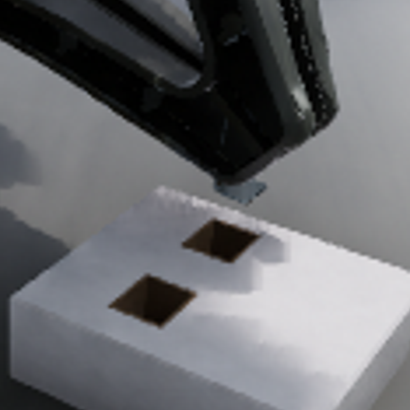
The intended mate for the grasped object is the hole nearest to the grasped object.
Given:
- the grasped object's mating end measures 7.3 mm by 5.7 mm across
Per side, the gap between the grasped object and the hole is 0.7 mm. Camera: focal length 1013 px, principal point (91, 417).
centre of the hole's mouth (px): (221, 240)
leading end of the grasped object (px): (239, 190)
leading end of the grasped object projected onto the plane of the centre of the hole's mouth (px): (232, 230)
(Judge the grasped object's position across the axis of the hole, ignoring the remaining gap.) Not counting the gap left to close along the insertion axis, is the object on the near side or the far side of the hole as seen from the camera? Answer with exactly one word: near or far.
far
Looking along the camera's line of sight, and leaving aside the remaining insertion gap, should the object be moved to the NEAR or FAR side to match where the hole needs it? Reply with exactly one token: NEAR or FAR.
NEAR
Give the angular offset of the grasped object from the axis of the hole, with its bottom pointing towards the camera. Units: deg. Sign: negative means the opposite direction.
2.4
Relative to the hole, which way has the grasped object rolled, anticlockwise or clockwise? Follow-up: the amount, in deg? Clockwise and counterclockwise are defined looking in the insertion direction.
Unclear from this view: somewhere between 15.0° clockwise and 17.0° anticlockwise. I'd look again from closer, or from another side.
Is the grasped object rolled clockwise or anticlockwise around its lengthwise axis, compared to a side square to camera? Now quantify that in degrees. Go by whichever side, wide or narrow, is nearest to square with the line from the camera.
Unclear from this view: probably between 37.0° clockwise and 6.0° clockwise. I'd look again from closer, or from another side.
